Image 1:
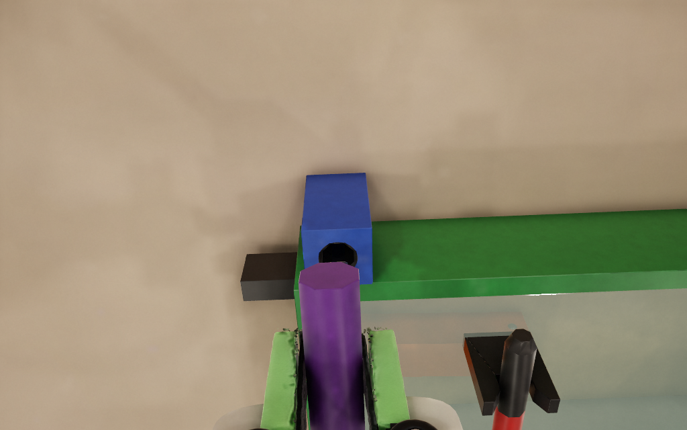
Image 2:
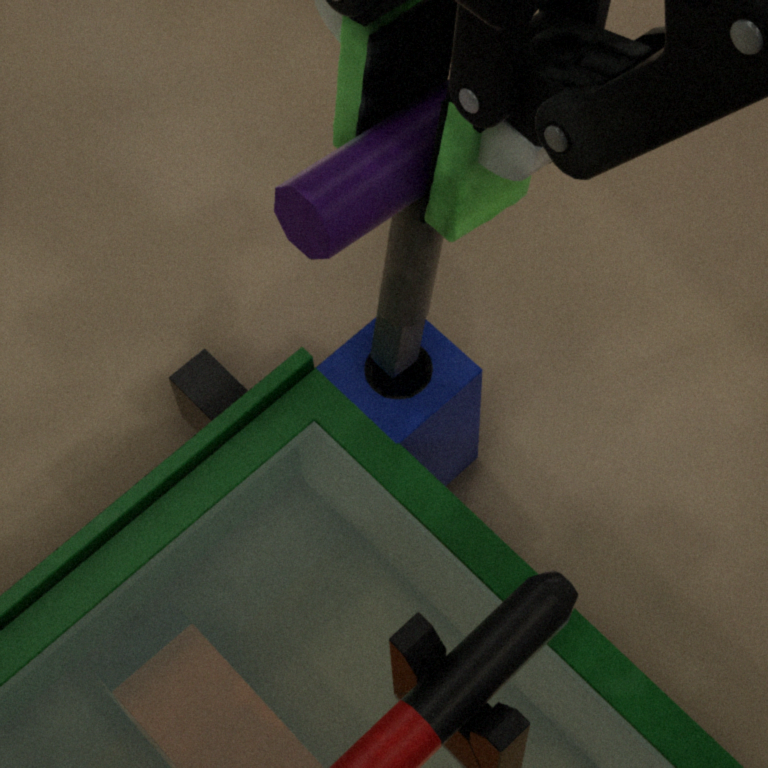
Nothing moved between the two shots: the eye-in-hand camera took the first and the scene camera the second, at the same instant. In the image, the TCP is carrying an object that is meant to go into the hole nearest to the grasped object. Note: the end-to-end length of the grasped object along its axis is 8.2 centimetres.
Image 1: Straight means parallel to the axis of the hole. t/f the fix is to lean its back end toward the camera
false
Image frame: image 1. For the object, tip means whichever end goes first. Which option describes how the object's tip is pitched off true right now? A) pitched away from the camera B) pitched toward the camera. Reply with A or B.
A
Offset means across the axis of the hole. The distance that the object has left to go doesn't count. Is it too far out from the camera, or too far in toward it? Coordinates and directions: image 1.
Too far out from the camera, 1.6 mm.
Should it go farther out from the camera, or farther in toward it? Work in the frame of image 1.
Farther in toward the camera, 1.6 mm.
